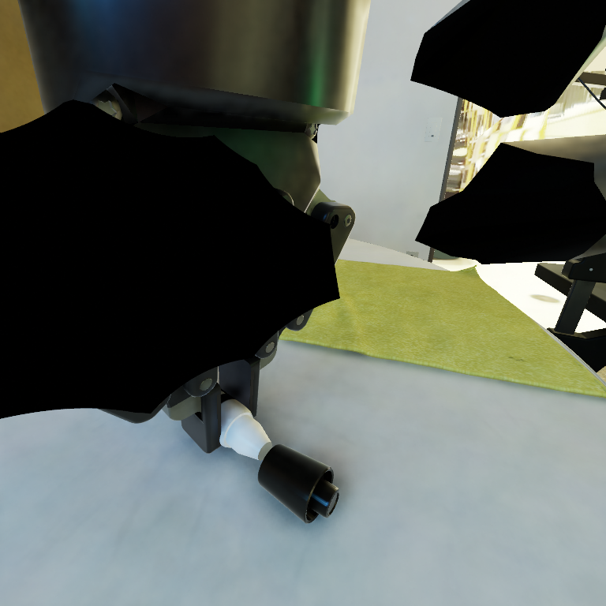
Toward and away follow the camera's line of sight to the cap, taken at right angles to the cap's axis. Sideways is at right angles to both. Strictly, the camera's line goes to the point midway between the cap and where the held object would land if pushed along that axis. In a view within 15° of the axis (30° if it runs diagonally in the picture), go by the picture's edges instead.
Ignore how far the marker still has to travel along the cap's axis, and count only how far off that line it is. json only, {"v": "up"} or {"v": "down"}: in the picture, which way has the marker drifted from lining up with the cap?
{"v": "up"}

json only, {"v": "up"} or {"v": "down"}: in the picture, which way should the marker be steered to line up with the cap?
{"v": "down"}

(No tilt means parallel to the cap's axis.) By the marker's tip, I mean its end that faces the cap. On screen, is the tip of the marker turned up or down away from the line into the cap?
down

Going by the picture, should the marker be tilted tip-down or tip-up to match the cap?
tip-up
